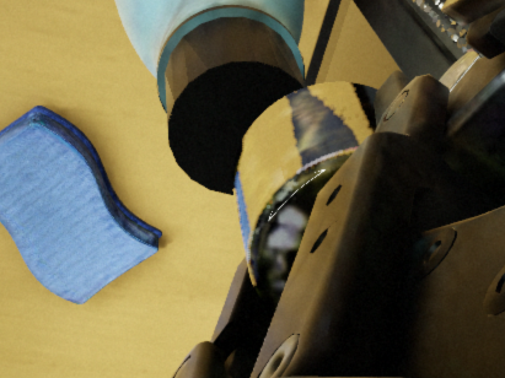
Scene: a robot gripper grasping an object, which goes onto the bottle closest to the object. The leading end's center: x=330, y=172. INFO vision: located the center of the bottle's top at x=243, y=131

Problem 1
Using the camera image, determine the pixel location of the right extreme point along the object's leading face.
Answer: x=424, y=143
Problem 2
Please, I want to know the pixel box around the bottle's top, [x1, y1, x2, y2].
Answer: [168, 60, 316, 195]
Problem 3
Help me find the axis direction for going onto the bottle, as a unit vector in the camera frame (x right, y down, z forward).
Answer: [-0.15, -0.51, 0.84]
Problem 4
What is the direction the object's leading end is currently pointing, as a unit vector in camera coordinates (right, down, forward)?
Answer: [-0.15, -0.50, 0.85]
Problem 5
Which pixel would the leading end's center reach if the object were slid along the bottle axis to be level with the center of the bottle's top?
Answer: x=307, y=116
